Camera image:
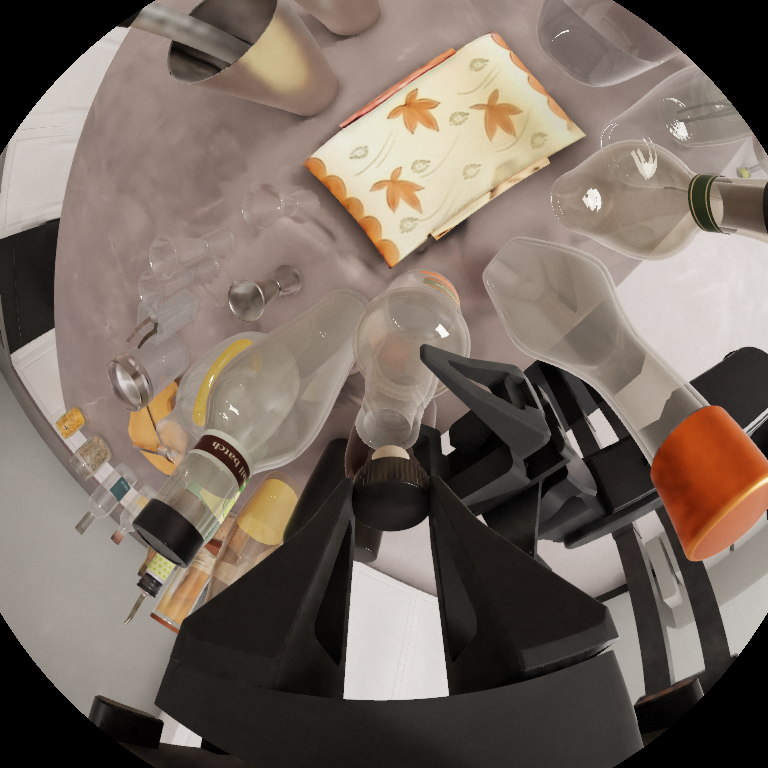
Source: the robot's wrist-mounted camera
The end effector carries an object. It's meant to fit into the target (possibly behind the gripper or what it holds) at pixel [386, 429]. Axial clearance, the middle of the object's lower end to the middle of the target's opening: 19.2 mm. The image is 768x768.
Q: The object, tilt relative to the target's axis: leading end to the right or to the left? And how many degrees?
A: Left, 9.7°
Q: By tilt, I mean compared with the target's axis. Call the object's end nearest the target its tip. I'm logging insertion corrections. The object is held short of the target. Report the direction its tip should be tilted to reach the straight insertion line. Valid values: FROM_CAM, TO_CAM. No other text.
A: TO_CAM
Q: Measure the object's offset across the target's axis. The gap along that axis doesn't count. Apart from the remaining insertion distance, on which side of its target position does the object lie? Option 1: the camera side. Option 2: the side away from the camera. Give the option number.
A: 1
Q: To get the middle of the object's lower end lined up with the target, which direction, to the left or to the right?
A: Left
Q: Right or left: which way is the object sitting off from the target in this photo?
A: right
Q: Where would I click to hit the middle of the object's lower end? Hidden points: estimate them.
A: (390, 458)
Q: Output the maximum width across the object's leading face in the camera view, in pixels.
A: 38 px
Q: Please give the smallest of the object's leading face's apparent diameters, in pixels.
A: 28 px
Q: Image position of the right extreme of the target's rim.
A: (410, 436)
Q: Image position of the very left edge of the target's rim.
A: (362, 423)
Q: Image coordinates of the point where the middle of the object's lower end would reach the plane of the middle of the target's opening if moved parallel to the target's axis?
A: (397, 429)
